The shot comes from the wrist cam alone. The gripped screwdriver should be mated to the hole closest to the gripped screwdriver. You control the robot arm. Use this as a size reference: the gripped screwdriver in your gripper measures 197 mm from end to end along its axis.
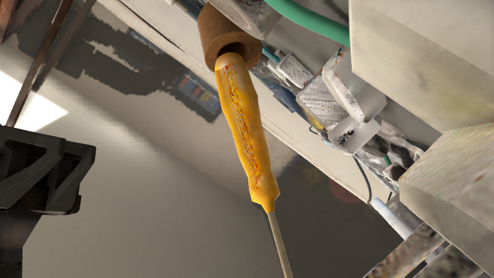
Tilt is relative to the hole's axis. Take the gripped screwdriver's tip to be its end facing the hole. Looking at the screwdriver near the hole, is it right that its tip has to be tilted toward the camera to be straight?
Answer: No
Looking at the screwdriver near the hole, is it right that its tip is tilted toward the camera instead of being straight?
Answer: Yes
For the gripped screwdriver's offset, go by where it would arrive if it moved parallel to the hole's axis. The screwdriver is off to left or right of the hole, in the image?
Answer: Left
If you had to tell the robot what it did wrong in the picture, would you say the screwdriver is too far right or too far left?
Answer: I'd say it's too far left.
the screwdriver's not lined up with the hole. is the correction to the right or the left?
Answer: to the right
